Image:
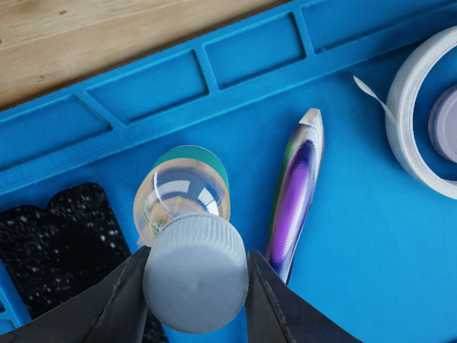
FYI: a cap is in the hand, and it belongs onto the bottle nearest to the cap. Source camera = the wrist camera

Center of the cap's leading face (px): (198, 256)
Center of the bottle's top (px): (172, 245)
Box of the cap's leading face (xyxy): [151, 211, 245, 298]
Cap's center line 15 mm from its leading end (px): (196, 275)
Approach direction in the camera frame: [-0.02, -0.22, 0.98]
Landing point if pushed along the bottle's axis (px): (200, 241)
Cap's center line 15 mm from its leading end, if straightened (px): (196, 275)
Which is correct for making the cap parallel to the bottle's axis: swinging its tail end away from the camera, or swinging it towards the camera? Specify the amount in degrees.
0°
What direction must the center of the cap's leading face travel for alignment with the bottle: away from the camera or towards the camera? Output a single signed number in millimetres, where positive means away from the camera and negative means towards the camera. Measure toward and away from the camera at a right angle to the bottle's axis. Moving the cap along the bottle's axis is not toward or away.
3
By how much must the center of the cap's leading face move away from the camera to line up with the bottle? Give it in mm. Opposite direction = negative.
3
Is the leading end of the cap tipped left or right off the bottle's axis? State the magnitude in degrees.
0°
